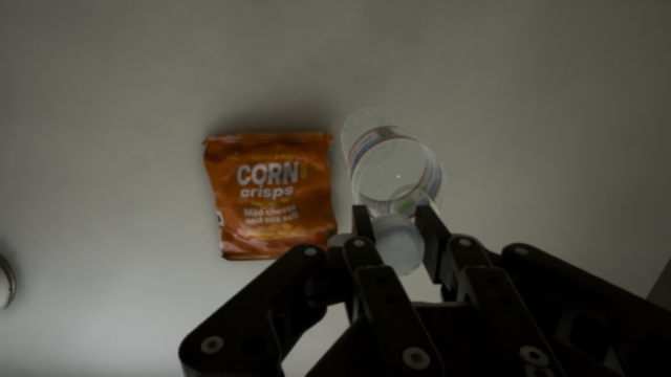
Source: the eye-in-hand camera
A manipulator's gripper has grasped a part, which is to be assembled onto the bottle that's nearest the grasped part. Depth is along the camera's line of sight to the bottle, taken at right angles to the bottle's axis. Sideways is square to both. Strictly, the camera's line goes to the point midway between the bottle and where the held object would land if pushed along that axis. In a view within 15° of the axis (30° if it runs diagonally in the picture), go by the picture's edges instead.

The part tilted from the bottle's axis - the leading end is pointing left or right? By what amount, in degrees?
2° left
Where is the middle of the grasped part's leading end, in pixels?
[390, 239]
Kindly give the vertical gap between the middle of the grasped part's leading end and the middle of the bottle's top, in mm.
34.7
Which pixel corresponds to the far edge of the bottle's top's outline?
[420, 227]
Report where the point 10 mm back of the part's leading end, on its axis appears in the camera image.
[394, 248]
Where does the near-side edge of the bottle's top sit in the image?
[402, 187]
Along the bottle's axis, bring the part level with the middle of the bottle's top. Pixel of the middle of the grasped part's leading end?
[378, 208]
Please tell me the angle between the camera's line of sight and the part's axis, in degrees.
28
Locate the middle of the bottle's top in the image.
[411, 207]
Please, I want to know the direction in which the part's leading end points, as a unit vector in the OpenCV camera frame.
[-0.05, -0.29, 0.95]
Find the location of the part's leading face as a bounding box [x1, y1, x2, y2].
[361, 213, 418, 264]
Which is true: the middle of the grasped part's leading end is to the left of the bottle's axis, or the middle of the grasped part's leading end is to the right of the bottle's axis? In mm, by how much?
17.8 mm left
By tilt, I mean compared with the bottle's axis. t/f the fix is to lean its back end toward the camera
false
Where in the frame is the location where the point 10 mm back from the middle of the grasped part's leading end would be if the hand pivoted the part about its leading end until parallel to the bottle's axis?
[394, 250]
